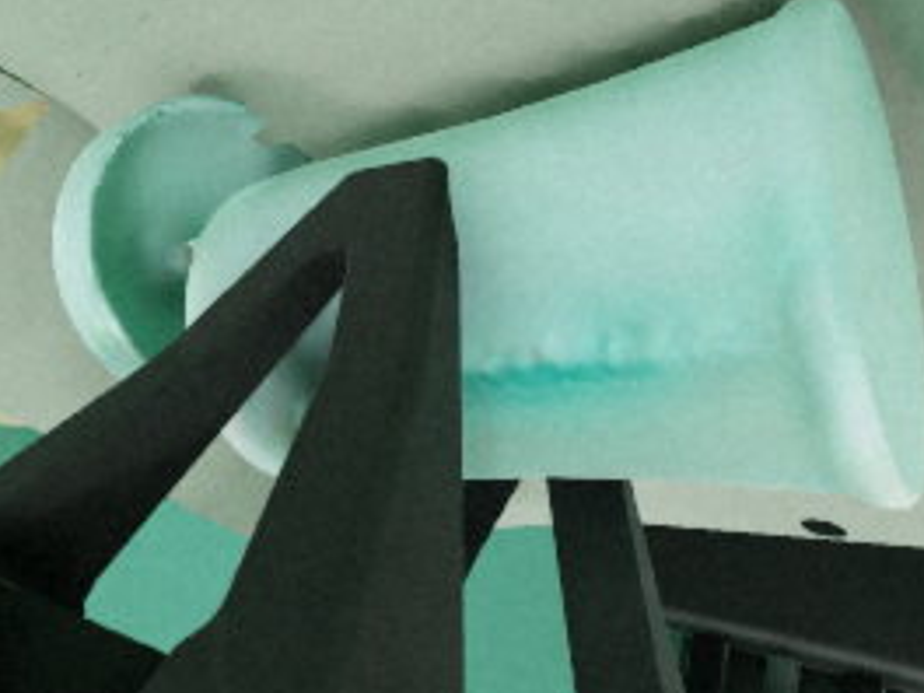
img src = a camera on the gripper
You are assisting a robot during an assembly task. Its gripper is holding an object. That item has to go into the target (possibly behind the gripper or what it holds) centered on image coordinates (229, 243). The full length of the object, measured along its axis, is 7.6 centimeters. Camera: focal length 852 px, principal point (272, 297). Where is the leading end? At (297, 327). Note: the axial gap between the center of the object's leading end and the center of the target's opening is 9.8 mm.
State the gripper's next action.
Tilt the object's tail end 2.2° up in the image and 11.4° closer to the camera, pivoting on its leading end. Move the object 15.8 mm up in the image and 2.0 mm closer to the camera. Then guide it straight in.

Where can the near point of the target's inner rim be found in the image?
(97, 271)

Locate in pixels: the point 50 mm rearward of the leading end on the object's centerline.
(614, 282)

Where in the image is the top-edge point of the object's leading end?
(265, 181)

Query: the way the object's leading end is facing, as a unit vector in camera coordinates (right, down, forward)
[-0.73, 0.13, 0.67]

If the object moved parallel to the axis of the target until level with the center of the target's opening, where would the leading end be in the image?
(262, 333)
